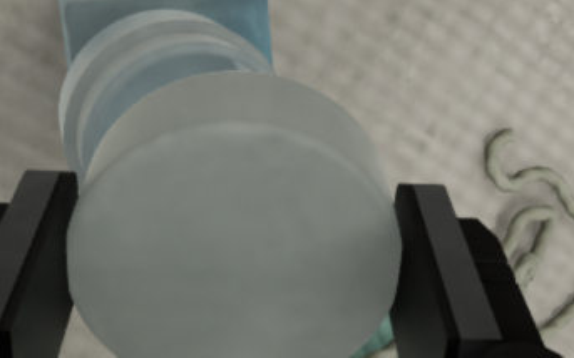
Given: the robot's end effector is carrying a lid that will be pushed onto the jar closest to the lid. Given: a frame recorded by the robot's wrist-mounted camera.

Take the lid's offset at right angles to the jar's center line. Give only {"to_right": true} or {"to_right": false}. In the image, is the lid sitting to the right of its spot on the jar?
{"to_right": true}

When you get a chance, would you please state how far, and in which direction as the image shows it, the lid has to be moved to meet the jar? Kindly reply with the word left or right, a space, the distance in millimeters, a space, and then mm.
left 1 mm
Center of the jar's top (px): x=196, y=151
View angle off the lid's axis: 34°
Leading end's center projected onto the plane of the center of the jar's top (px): x=199, y=152
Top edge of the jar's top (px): x=192, y=40
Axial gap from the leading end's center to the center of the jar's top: 34 mm

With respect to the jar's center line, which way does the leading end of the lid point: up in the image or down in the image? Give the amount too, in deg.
Up, 15°

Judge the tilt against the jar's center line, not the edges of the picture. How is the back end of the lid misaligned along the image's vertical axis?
Tilted down

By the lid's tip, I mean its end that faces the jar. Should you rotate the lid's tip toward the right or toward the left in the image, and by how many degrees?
Toward the left, 15°
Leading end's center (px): x=239, y=204
